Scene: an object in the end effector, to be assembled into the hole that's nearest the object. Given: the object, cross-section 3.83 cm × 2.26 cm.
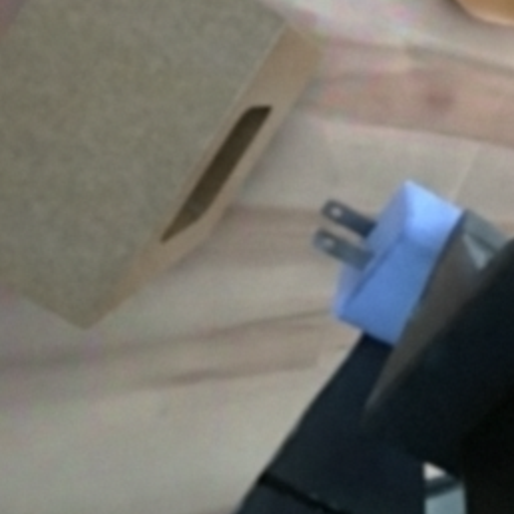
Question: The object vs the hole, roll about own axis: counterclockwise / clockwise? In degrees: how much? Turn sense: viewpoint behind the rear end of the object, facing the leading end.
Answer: counterclockwise, 17 degrees
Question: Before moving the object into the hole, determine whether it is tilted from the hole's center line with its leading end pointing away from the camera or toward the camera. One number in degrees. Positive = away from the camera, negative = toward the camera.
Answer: -8
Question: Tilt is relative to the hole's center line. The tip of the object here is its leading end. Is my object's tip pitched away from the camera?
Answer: No.
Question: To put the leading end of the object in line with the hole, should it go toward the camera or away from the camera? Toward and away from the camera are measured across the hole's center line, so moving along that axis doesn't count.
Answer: away
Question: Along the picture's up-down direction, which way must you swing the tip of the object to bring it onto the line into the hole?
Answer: Upward
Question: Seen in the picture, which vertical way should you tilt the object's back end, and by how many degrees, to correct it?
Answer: Down, 3°
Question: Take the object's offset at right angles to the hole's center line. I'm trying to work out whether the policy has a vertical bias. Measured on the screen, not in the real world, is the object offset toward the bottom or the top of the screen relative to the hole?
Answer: Top
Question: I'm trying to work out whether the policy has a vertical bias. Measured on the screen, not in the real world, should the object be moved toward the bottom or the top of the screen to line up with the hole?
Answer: Bottom
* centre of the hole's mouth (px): (222, 168)
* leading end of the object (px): (320, 218)
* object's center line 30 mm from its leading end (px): (411, 267)
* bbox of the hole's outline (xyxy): [153, 105, 275, 249]
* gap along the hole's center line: 29.3 mm
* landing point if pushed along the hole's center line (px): (223, 161)
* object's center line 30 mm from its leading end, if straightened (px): (413, 275)
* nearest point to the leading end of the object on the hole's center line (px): (316, 224)
